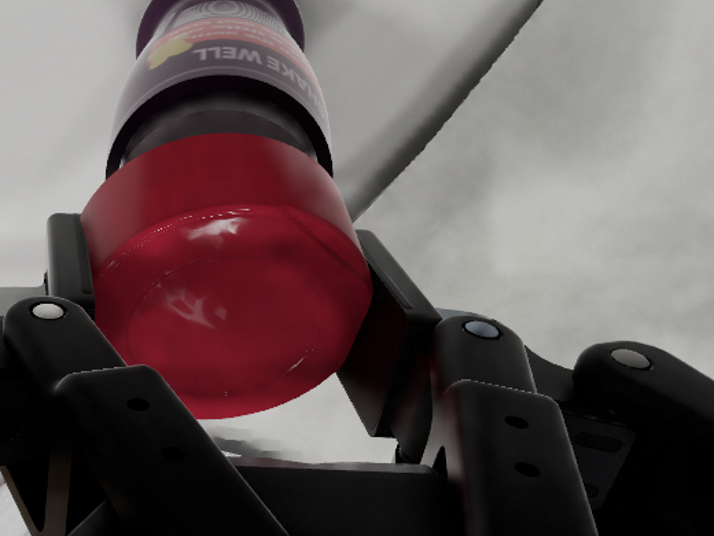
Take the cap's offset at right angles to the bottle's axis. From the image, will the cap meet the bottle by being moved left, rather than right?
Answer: No

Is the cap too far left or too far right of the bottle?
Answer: left

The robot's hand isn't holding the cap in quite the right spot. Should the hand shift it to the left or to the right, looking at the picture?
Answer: It should shift it to the right.

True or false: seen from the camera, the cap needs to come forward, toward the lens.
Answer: False

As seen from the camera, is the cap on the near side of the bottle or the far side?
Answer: near

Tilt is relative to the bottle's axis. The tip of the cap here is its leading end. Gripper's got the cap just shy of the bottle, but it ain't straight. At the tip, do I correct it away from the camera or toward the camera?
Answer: Away

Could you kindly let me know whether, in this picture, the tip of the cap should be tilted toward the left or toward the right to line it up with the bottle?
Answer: The tip should be tilted toward the right.
